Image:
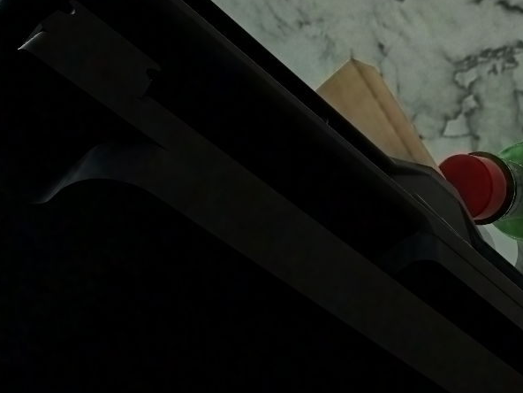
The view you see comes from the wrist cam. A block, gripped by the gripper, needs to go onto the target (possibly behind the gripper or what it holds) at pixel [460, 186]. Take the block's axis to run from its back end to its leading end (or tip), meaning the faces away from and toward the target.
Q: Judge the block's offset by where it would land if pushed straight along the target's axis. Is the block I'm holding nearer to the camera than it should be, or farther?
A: It's farther than it should be.
